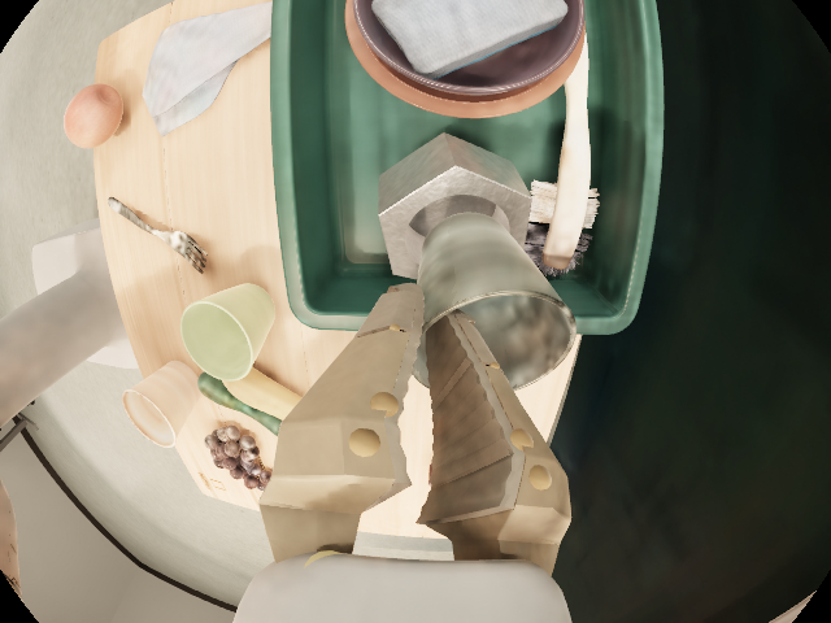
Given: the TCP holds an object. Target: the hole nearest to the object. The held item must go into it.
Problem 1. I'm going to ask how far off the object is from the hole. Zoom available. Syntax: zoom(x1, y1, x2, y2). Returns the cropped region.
zoom(270, 150, 570, 450)
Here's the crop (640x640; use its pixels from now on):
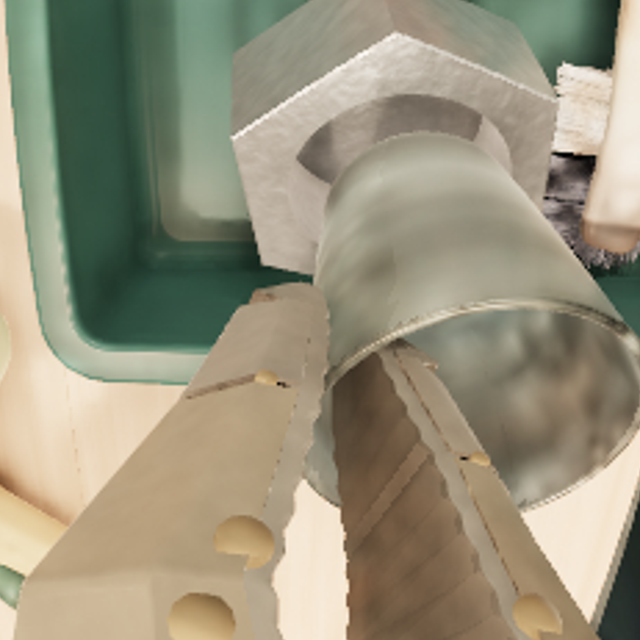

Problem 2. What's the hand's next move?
Tilt the object's rear end 8 degrees to the far side, pivoting on its leading end. Shift the object 3.0 mm left and 5.6 mm to the near side. Then push it straight in.
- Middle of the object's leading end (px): (418, 210)
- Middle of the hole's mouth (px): (401, 187)
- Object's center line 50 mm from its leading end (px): (452, 334)
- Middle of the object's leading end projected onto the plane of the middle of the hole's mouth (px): (415, 198)
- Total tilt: 8 degrees
